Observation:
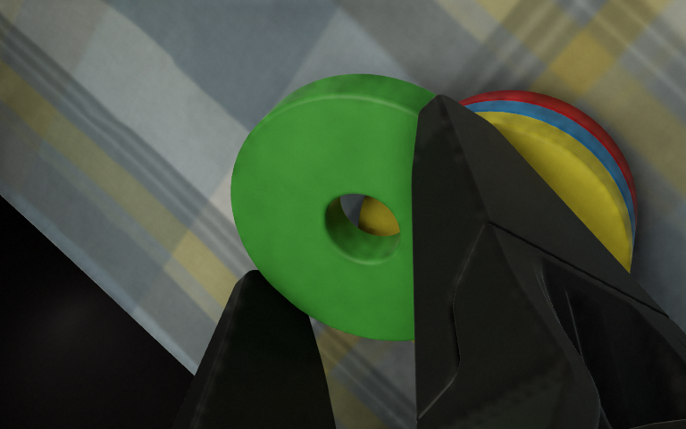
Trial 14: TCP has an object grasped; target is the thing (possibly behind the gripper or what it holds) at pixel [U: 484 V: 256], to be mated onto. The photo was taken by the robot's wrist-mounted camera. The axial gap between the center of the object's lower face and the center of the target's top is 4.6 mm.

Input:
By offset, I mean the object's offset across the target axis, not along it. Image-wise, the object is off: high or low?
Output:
High
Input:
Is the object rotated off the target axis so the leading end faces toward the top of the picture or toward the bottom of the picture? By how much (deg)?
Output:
up, 11°
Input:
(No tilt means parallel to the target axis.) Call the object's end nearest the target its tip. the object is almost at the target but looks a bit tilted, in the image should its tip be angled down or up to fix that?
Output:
its tip should be angled down.
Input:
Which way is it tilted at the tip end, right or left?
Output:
left
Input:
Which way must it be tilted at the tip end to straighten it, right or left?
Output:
right
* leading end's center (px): (376, 202)
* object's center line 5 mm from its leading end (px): (366, 219)
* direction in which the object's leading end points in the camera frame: [0.34, -0.52, 0.79]
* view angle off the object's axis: 36°
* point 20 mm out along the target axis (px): (452, 314)
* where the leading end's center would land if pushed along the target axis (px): (386, 193)
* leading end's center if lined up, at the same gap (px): (477, 268)
